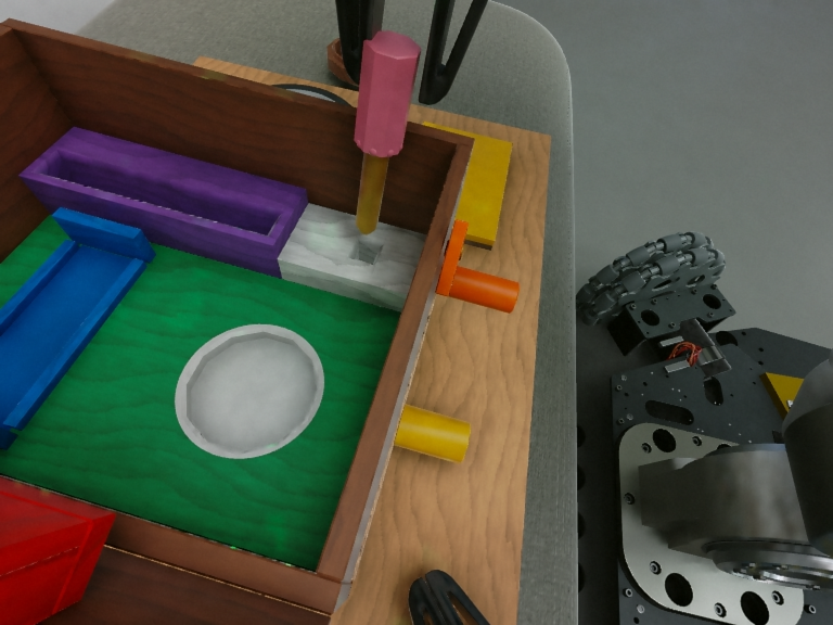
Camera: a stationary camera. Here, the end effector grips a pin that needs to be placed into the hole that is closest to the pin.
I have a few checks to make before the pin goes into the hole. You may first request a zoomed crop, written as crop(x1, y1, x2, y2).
crop(300, 130, 440, 270)
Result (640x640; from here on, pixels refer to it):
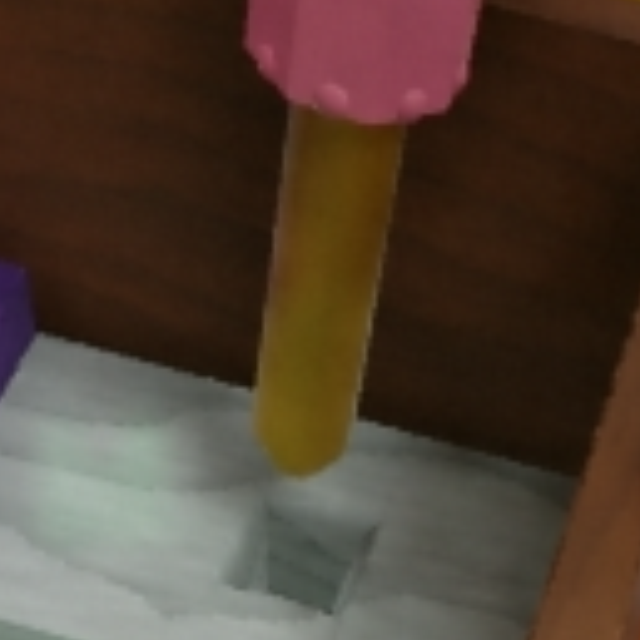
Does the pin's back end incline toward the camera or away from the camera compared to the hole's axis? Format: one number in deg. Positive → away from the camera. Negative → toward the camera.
+5
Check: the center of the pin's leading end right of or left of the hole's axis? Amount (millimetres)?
0 mm
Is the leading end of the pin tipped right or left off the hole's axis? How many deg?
left, 6 degrees
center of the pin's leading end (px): (297,463)
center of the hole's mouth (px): (298,548)
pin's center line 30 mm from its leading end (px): (359,48)
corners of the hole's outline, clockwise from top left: (260,489), (374,520), (338,610), (220,577)
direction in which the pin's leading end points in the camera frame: [-0.20, 0.58, 0.79]
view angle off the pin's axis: 47 degrees
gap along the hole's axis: 9 mm
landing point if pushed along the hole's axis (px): (295,551)
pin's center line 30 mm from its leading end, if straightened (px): (302,70)
